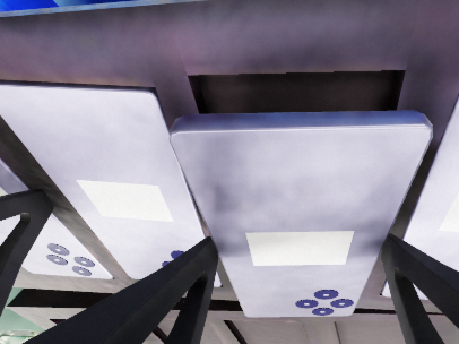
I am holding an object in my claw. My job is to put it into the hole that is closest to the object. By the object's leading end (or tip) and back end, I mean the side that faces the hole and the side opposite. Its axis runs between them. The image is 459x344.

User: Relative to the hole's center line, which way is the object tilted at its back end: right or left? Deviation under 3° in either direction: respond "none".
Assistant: right
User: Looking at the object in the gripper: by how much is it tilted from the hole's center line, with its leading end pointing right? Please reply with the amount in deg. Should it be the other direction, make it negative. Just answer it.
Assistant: -6
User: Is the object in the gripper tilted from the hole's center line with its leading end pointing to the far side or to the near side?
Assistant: near side
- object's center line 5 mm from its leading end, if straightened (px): (298, 257)
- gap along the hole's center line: 15.0 mm
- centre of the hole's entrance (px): (299, 220)
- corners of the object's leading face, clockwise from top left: (171, 112), (428, 107), (350, 303), (246, 305)
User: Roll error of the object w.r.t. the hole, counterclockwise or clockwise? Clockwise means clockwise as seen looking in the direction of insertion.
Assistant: clockwise
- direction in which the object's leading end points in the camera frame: [-0.01, -0.69, 0.73]
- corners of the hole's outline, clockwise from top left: (185, 74), (407, 68), (355, 293), (253, 286)
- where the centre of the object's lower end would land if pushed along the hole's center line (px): (300, 224)
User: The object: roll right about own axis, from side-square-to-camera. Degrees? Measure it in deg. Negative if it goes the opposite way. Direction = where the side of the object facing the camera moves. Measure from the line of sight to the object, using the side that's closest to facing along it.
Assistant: +1
